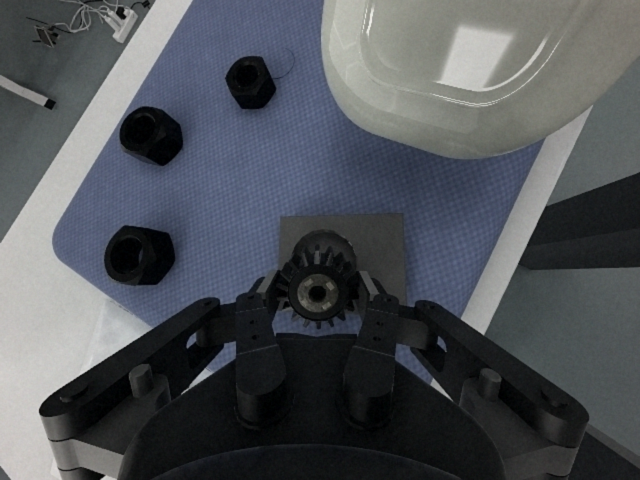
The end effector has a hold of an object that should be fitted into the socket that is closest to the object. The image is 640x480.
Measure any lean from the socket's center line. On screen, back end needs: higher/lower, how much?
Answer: Higher, 20°
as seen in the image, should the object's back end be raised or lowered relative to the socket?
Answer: it should be raised.
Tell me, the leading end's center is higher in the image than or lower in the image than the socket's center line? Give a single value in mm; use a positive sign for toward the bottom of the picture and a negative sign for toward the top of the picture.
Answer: 14
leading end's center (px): (318, 280)
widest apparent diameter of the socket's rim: 68 px
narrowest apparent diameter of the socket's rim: 65 px
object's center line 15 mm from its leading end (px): (317, 289)
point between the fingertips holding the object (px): (318, 285)
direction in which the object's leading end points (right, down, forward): [0.00, -0.19, 0.98]
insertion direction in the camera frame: [0.17, 0.15, 0.97]
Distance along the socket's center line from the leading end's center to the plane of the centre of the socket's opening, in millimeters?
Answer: Can't tell exactly from nearly end-on: roughly 12 to 31 mm. A look from the side would help.
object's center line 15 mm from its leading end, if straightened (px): (313, 280)
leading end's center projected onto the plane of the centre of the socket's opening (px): (322, 279)
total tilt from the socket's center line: 22 degrees
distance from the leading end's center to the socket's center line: 14 mm
